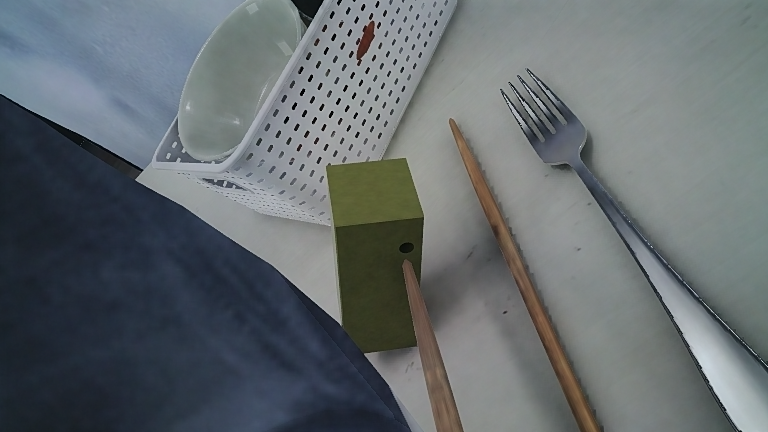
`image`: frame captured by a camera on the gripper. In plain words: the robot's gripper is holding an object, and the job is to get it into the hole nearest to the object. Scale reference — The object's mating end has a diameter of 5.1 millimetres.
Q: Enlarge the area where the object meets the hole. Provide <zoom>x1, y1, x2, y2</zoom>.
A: <zoom>330, 220, 440, 330</zoom>
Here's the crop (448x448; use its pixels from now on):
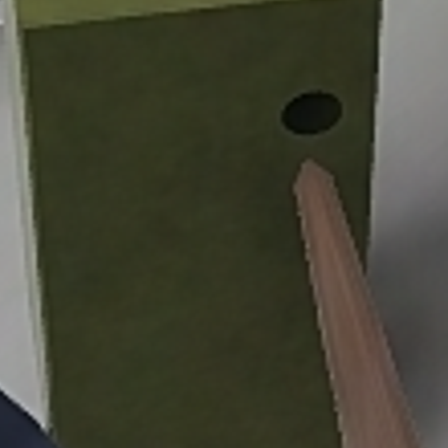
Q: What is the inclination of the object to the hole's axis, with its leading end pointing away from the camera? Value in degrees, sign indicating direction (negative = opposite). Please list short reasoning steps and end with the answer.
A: Leading end at [309, 165]
30 mm back along its center line: [359, 360]
If it were straight, that would be at [372, 409]
The difference has a component of 44.6 px nearer to the camera
At about 6.96 px/mm, that's 44.6 / 6.96 = 6.4 mm
Its tail end leans asin(6.4 / 30) = 12° that way, so its leading end points further from the camera
Answer: +12
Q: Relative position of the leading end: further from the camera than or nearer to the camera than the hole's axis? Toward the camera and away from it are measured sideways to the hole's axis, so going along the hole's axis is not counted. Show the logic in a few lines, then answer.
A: Leading end at [309, 165], hole at [312, 113]
Gap along the axis ≈ 5.0 mm
Pushed straight in, it lands at [299, 129]
Its miss has a component of 12.3 px further from the camera
Scale that way ≈ 6.95 px/mm
Offset = 12.3 / 6.95 = 1.8 mm
Answer: further
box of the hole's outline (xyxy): [281, 91, 342, 135]
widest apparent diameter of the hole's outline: 62 px
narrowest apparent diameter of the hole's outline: 42 px
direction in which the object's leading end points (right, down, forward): [-0.11, -0.50, 0.86]
